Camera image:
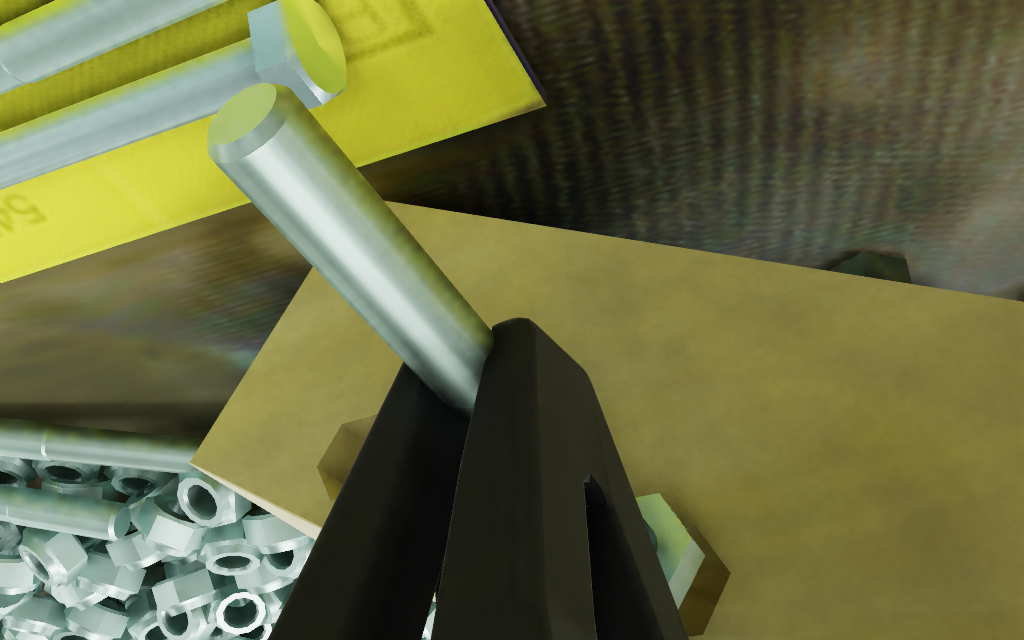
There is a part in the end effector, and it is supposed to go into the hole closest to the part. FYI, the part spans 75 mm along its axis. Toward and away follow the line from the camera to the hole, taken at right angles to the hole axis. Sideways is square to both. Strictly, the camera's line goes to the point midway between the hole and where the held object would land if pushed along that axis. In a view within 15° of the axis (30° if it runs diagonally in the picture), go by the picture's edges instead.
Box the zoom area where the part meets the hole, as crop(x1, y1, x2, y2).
crop(220, 120, 740, 640)
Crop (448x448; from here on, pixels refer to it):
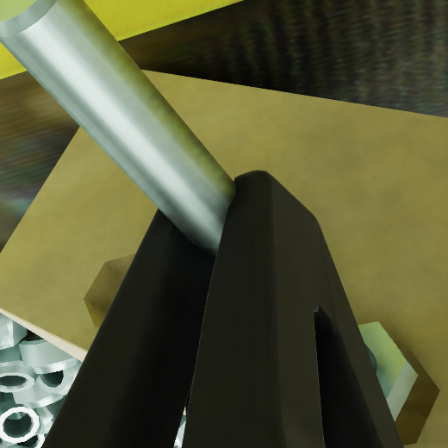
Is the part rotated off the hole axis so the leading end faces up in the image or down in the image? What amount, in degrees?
Down, 4 degrees
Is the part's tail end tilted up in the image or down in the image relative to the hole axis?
Up
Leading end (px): x=367, y=386
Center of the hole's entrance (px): x=386, y=399
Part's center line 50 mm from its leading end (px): x=177, y=173
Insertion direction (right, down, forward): [0.51, 0.52, 0.69]
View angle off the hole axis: 32 degrees
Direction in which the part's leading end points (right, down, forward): [0.46, 0.58, 0.67]
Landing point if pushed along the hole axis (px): x=384, y=401
